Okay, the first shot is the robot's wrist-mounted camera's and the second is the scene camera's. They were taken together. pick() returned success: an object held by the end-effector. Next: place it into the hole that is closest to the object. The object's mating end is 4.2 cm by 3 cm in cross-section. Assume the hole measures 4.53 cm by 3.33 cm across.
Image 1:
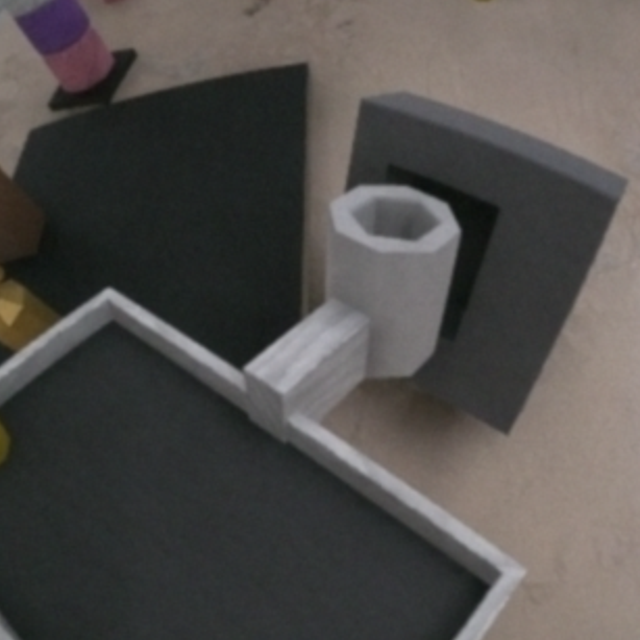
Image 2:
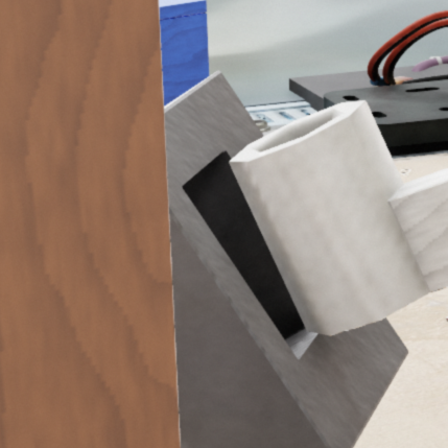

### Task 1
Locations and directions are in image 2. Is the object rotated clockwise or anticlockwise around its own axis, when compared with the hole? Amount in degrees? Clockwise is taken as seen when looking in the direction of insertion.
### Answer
1 deg anticlockwise
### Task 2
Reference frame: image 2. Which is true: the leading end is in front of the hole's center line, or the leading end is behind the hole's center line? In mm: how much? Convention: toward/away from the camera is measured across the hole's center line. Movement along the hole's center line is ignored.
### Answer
0 mm
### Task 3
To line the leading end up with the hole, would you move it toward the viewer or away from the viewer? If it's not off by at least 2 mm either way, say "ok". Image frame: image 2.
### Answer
ok
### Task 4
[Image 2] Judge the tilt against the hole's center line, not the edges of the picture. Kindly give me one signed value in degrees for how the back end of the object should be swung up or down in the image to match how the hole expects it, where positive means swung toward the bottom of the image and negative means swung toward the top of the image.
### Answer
-11°
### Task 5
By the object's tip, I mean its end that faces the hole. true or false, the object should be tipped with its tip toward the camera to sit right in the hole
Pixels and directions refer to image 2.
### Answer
true
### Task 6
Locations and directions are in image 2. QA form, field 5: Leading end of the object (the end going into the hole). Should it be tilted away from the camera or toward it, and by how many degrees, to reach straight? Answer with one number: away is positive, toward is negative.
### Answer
-5°
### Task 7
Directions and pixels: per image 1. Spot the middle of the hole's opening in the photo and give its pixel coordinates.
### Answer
(423, 254)
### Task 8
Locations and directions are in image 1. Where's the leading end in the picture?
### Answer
(416, 258)
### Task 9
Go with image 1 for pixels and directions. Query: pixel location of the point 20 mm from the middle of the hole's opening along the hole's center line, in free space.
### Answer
(392, 278)
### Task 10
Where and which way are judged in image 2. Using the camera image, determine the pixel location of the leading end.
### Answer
(277, 237)
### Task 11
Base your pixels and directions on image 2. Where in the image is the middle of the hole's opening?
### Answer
(260, 251)
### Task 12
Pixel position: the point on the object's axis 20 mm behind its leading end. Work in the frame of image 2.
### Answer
(356, 210)
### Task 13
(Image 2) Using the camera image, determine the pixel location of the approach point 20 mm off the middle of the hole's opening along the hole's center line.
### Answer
(333, 207)
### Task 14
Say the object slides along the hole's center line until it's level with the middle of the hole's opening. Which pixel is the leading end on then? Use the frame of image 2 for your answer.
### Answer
(258, 248)
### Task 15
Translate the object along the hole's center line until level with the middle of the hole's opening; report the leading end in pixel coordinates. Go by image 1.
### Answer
(423, 252)
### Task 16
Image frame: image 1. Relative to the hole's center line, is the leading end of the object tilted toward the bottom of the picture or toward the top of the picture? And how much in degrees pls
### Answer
1 deg up
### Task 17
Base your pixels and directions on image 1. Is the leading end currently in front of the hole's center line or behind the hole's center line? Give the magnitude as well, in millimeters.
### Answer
1 mm in front
